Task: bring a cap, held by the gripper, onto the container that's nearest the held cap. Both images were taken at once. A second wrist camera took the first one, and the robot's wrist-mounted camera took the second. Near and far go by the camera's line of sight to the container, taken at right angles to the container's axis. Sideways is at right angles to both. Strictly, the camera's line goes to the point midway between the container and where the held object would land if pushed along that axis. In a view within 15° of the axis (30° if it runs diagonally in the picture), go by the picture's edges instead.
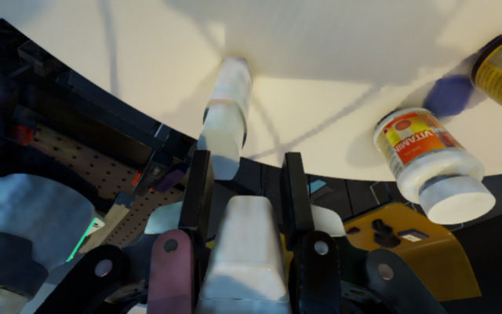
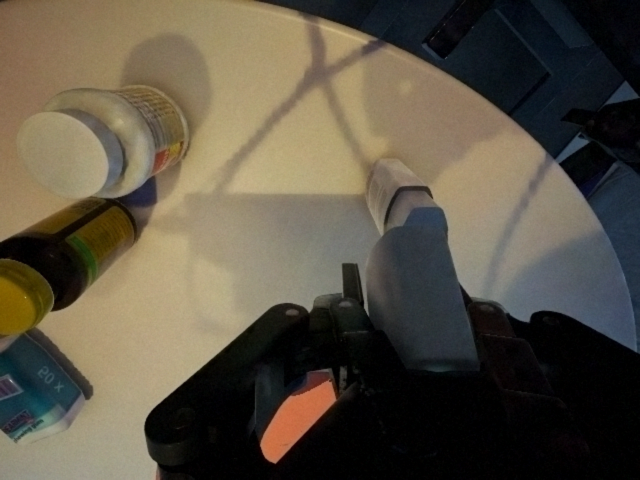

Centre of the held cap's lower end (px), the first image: (248, 239)
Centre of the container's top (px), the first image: (218, 157)
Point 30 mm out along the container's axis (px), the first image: (209, 200)
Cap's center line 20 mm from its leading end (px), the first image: (246, 270)
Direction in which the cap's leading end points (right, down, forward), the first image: [0.03, -0.26, 0.97]
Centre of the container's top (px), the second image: (422, 245)
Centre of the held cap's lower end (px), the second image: (404, 263)
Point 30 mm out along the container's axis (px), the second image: (442, 276)
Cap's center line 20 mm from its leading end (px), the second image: (413, 313)
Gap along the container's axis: 42.1 mm
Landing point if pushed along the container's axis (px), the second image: (384, 221)
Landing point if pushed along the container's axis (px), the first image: (252, 174)
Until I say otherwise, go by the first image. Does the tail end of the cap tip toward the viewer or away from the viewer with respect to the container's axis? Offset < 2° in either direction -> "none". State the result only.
Toward
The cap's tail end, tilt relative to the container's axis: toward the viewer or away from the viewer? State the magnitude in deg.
Toward, 28°
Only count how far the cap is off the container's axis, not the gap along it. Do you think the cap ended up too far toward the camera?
No
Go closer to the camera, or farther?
Closer.
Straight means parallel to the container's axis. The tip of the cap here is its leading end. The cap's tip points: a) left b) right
b
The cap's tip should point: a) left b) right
a
